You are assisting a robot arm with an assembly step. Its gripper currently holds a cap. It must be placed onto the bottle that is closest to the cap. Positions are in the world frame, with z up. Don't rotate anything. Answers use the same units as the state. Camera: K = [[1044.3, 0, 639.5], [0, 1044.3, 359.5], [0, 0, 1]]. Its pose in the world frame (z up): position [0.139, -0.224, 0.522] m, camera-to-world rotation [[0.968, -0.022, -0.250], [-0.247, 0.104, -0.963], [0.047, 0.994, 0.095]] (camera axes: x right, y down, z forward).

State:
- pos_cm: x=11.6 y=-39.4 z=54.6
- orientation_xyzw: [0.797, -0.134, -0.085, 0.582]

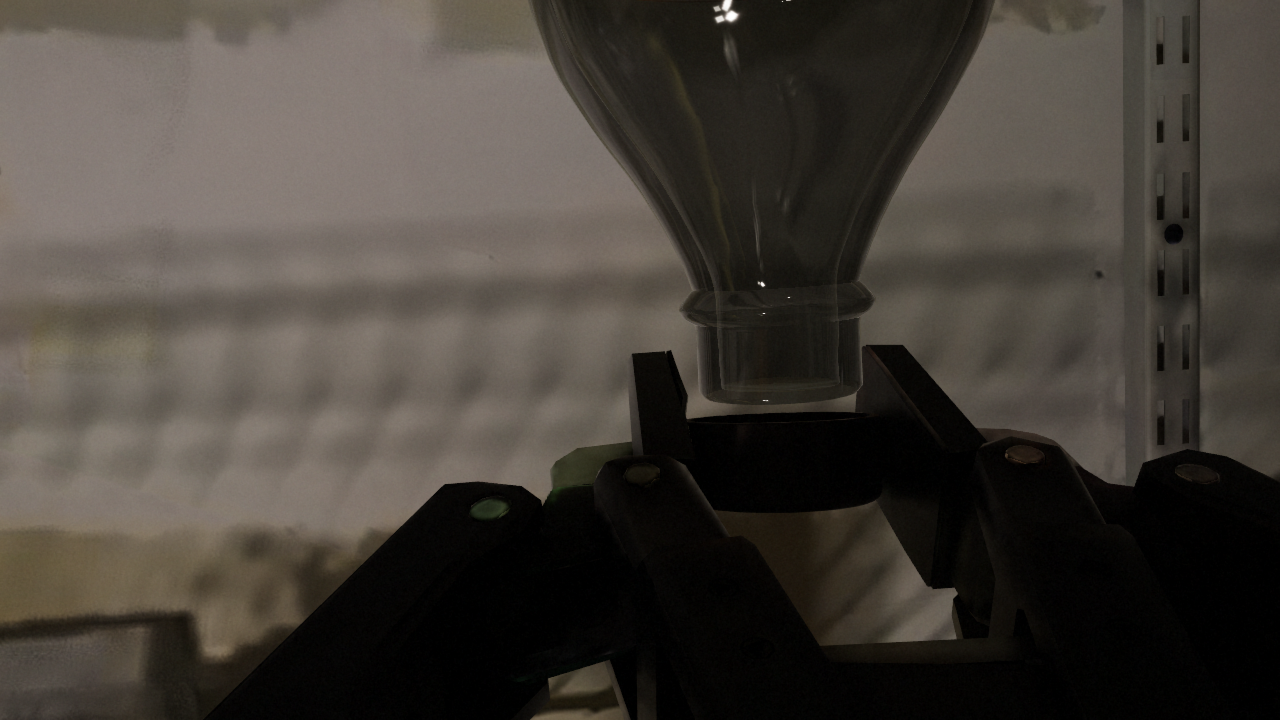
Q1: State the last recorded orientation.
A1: [0.797, -0.134, -0.085, 0.582]
